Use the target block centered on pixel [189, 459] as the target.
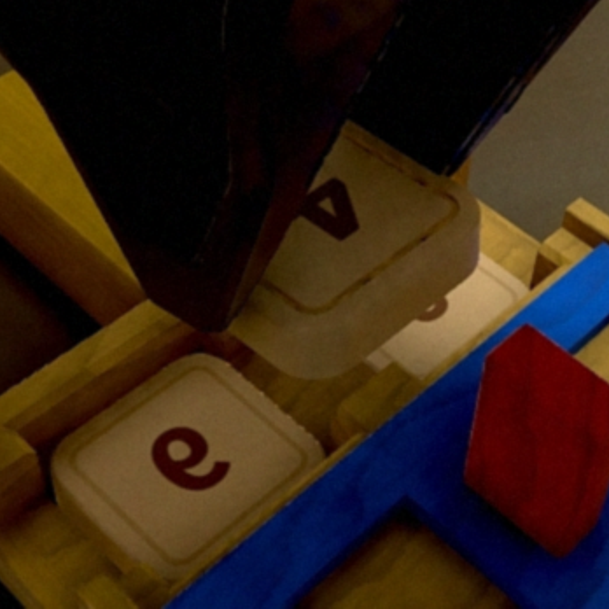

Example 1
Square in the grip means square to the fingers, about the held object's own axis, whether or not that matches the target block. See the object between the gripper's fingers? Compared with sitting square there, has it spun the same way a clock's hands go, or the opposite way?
It has spun the opposite way to a clock's hands, by 2.0°.

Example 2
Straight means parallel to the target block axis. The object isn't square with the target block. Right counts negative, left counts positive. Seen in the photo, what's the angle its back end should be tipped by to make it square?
-4.0°

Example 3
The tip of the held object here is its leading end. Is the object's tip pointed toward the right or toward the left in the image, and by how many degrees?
Toward the right, 4.0°

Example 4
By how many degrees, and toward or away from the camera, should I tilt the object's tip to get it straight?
4.2 degrees, away from the camera.

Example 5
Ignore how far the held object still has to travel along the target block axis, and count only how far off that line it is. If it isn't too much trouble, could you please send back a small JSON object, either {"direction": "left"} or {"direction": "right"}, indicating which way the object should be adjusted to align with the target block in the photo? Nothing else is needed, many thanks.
{"direction": "left"}
